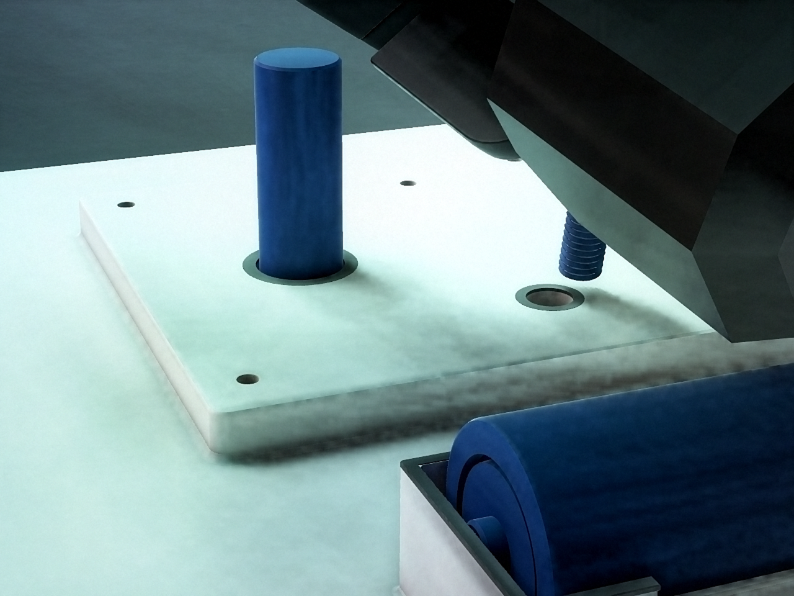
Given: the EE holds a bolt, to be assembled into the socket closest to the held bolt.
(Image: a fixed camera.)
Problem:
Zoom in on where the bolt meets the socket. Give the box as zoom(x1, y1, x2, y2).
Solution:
zoom(460, 160, 660, 360)
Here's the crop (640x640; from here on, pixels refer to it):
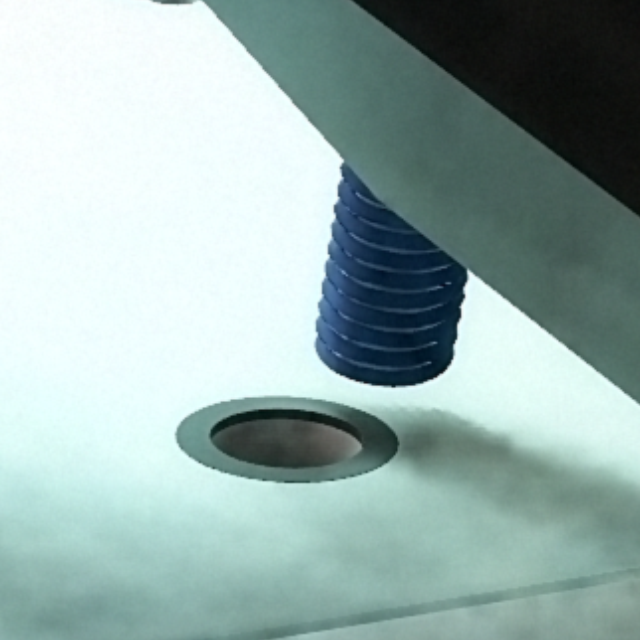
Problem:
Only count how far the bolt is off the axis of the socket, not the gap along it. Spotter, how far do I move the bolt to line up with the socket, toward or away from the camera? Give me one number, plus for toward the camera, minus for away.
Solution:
+3.6 mm
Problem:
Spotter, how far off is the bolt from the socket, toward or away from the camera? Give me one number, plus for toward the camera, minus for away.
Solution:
-3.6 mm
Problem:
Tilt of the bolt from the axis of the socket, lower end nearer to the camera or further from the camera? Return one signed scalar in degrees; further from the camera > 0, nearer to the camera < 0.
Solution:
10
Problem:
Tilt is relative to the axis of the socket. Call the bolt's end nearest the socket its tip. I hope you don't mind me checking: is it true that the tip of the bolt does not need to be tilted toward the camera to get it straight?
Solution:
No
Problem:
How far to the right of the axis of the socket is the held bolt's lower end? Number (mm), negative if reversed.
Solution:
5.2
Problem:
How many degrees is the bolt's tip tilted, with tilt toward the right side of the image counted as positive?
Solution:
-6°
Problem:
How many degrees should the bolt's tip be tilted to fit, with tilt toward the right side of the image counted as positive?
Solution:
6°
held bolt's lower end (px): [382, 350]
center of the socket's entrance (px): [286, 438]
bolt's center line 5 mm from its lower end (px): [395, 276]
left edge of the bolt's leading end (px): [311, 341]
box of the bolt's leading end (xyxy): [312, 312, 452, 388]
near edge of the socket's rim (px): [284, 468]
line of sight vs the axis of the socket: 67 degrees
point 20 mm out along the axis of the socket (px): [302, 108]
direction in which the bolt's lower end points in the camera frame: [-0.08, 0.83, 0.55]
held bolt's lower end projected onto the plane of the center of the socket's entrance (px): [379, 419]
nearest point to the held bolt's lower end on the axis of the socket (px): [290, 369]
